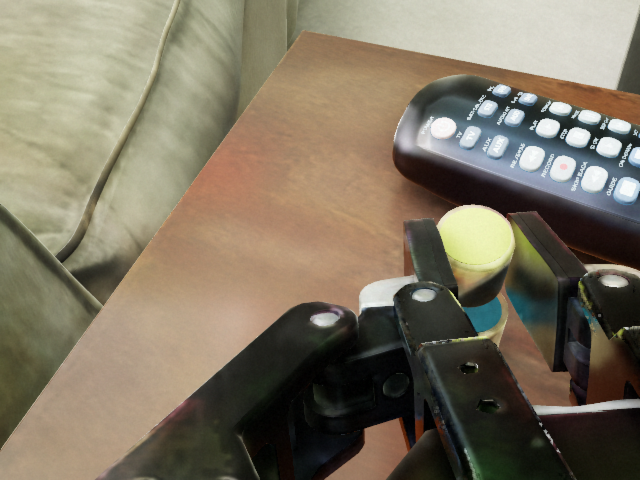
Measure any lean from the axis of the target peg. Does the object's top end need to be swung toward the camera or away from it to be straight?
The top end needs to be swung away from the camera.
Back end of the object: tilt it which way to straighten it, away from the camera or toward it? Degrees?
Away from the camera, 10°
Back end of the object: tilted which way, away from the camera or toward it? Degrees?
Toward the camera, 10°
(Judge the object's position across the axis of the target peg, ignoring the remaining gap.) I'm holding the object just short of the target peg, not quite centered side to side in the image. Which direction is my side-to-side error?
Leftward.
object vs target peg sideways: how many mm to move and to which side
3.6 mm, right
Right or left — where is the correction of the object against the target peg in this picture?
Right
